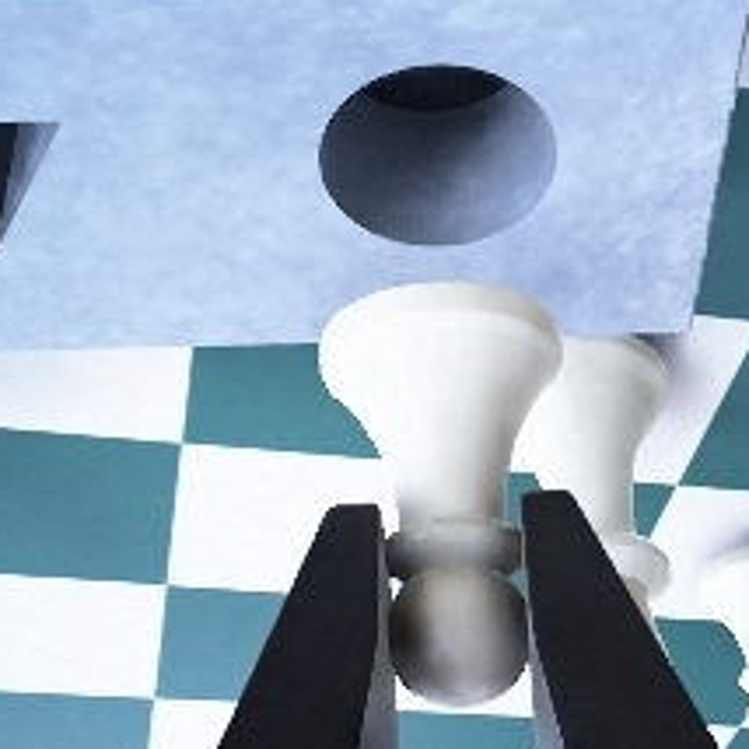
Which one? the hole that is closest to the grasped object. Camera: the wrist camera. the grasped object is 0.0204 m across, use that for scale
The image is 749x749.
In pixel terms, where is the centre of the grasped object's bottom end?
[440, 334]

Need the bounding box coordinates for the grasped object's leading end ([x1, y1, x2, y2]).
[320, 272, 559, 388]

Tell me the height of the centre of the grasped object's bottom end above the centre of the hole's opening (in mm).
17.1 mm

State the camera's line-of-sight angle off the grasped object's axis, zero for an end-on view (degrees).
62 degrees

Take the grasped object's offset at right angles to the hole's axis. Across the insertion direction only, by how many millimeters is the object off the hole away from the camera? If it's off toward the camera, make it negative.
+4.2 mm

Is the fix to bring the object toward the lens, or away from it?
Toward the lens, 4.2 mm.

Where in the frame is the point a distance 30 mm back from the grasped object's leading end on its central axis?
[461, 675]

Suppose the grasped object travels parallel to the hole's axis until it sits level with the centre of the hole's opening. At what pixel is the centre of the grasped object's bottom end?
[432, 196]

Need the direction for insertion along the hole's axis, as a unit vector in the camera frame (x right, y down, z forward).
[-0.07, -0.79, 0.60]

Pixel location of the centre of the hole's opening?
[438, 161]

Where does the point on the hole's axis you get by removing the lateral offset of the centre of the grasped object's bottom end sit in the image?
[447, 300]

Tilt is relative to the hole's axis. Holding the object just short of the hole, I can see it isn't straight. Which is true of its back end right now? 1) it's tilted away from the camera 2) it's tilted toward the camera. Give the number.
1

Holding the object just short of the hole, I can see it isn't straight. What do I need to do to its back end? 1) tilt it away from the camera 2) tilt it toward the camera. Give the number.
2

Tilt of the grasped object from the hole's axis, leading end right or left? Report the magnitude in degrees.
0 degrees

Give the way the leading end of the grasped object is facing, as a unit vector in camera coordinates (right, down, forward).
[-0.07, -0.91, 0.40]
